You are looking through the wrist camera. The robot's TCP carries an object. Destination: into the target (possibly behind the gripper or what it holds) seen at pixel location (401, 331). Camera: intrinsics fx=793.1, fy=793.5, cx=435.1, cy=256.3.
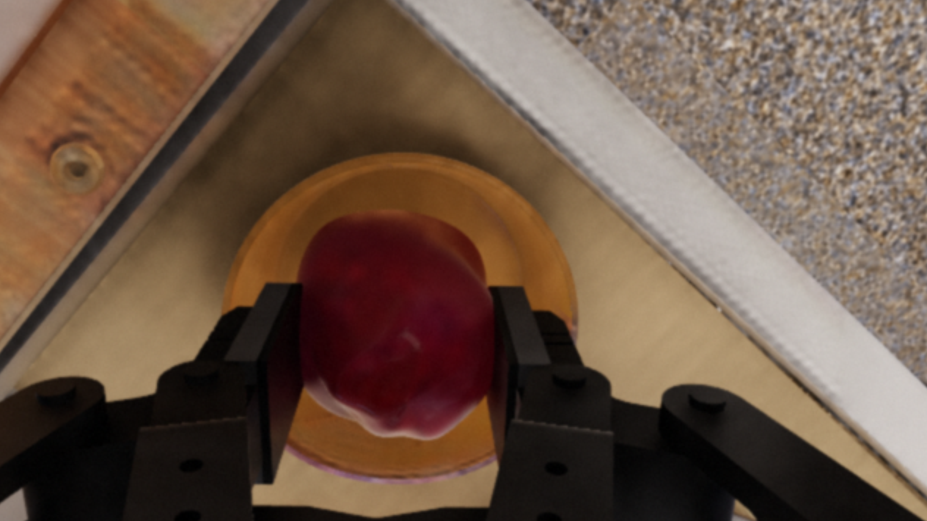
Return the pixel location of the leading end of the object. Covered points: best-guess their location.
(389, 292)
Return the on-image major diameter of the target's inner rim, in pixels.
339 px
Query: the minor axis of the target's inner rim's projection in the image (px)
312 px
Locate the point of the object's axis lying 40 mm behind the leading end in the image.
(413, 390)
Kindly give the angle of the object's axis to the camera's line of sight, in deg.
26 deg
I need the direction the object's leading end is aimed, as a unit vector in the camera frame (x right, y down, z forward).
[-0.16, -0.38, 0.91]
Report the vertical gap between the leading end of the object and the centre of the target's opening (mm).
6 mm
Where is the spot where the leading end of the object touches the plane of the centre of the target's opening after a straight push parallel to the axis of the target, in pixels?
(389, 284)
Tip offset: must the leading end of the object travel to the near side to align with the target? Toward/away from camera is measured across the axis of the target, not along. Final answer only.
no
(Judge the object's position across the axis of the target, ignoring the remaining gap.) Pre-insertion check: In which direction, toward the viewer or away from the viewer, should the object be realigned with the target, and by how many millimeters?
Away from the viewer, 12 mm
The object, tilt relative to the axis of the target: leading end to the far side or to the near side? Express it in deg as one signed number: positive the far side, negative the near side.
-6
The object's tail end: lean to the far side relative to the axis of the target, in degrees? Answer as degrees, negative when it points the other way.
6
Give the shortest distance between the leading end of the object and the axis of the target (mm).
12 mm
